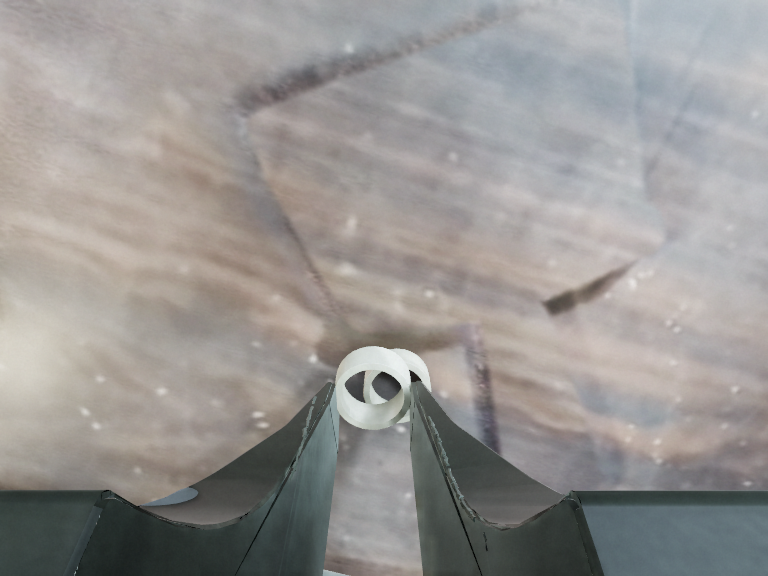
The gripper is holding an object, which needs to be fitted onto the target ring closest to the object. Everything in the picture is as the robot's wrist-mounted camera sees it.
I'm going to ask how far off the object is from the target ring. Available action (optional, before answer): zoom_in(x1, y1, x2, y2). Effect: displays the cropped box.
zoom_in(260, 260, 460, 460)
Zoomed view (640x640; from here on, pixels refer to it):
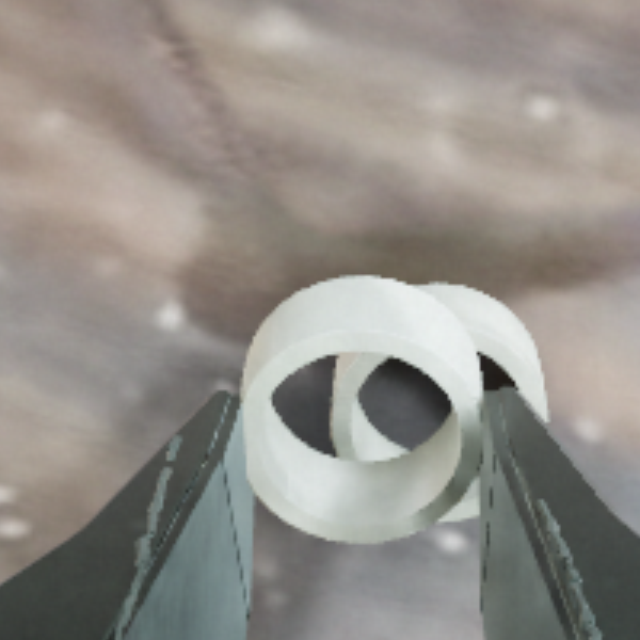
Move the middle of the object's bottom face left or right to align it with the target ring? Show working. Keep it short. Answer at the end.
Leading end at (362, 380), target ring at (439, 425)
Gap along the axis ≈ 9.6 mm
Pushed straight on, it lands at (365, 337)
Its miss has a component of 74.8 px left
Scale that way ≈ 10.42 px/mm
Offset = 74.8 / 10.42 = 7.2 mm
So: right
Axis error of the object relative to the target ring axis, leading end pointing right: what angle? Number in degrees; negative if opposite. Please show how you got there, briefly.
Leading end at (362, 380)
10 mm back along its center line: (359, 442)
If it were straight, that would be at (359, 430)
The difference has a component of 0.4 px right
At about 11.91 px/mm, that's 0.4 / 11.91 = 0.0 mm
Its rear end leans asin(0.0 / 10) = 0° that way
So: 0
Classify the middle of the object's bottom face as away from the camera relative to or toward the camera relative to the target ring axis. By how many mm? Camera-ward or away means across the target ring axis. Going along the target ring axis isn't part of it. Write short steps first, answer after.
Leading end at (362, 380), target ring at (439, 425)
Gap along the axis ≈ 9.6 mm
Pushed straight on, it lands at (365, 337)
Its miss has a component of 86.8 px toward the camera
Scale that way ≈ 9.62 px/mm
Offset = 86.8 / 9.62 = 9.0 mm
So: 9.0 mm toward
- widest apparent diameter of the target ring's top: 219 px
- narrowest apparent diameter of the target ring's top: 200 px
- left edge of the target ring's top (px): (328, 423)
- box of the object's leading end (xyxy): [244, 274, 480, 480]
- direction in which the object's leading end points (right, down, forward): [0.01, -0.36, 0.93]
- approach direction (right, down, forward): [0.01, -0.25, 0.97]
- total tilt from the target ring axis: 6 degrees
